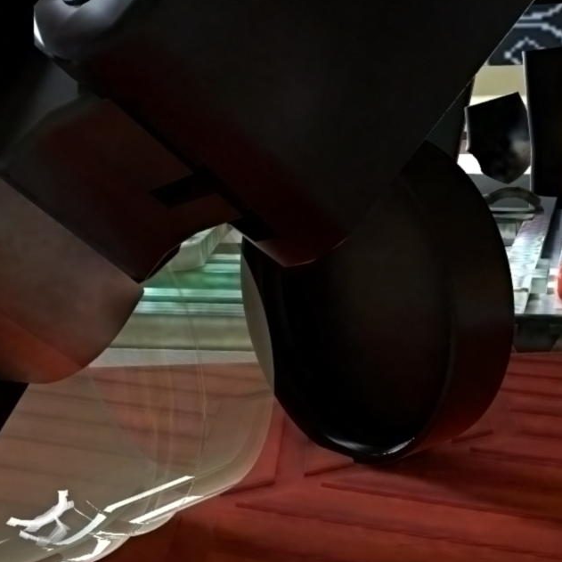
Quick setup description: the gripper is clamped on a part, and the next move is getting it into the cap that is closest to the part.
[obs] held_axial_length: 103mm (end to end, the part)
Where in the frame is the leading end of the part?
[160, 335]
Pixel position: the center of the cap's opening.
[337, 302]
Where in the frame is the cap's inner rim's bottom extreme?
[369, 458]
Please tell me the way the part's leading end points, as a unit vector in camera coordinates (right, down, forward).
[0.63, -0.22, 0.74]
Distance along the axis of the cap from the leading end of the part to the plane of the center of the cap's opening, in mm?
30 mm
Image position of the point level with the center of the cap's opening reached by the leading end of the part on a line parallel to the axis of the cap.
[336, 299]
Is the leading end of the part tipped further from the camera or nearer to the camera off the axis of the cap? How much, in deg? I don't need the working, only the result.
Further, 4°
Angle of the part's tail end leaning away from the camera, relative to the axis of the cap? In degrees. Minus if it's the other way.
-4
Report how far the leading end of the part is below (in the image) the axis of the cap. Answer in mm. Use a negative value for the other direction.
0
